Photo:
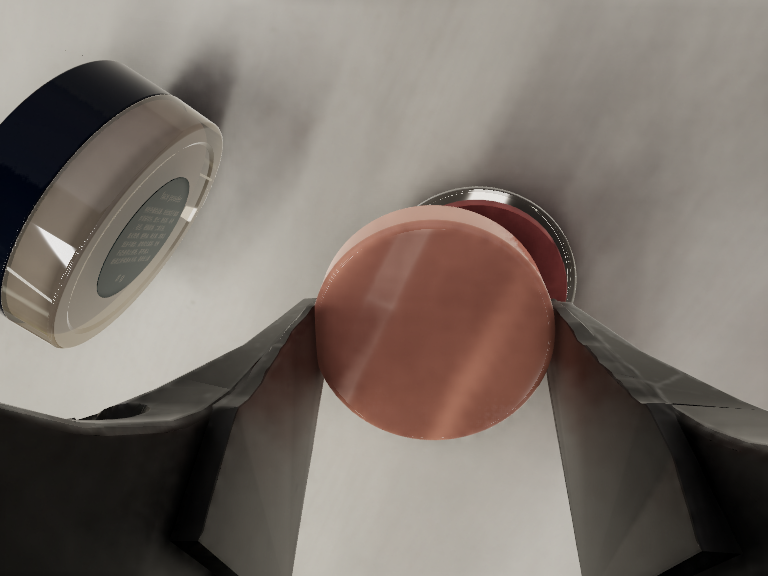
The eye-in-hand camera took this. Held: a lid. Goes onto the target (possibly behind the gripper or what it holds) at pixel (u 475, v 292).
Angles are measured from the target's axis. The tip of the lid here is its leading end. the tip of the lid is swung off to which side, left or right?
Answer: left
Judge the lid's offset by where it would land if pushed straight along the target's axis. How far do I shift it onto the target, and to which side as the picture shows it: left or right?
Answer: 10.6 mm to the right
